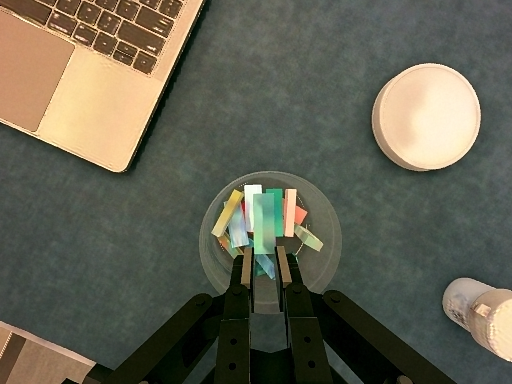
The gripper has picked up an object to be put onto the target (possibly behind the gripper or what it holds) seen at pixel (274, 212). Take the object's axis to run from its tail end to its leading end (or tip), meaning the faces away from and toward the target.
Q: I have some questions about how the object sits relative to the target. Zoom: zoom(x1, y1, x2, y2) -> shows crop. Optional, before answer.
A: zoom(210, 160, 320, 270)
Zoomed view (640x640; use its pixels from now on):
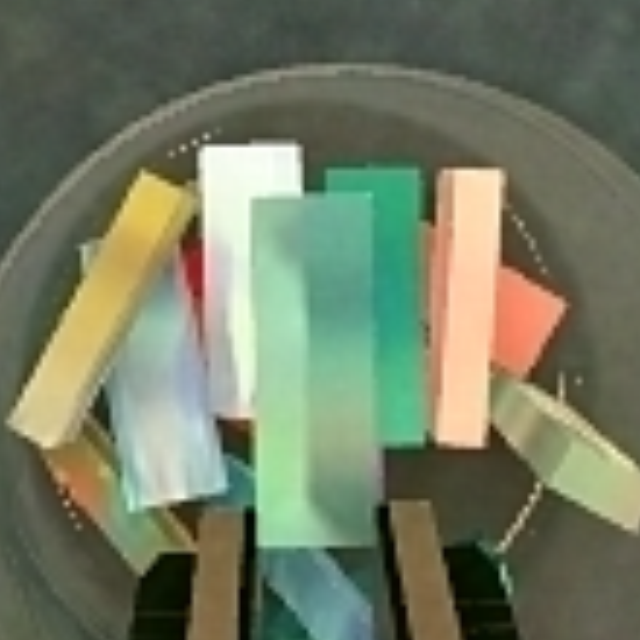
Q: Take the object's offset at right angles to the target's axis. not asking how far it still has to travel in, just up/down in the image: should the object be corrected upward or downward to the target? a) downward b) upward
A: b
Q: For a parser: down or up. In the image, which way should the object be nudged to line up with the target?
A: up
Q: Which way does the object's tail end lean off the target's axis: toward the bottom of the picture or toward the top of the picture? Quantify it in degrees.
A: Can't tell exactly from this view: somewhere between 8 degrees up and 20 degrees down. A closer look or another angle would help.
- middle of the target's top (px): (376, 307)
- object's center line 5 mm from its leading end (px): (314, 368)
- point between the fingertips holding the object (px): (319, 605)
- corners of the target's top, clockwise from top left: (323, 168), (422, 165), (428, 446), (330, 449)
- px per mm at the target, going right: 6.6
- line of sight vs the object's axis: 7 degrees
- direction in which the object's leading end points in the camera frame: [-0.03, 0.03, 1.00]
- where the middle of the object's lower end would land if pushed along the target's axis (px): (293, 331)
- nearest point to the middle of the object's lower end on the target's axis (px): (411, 335)
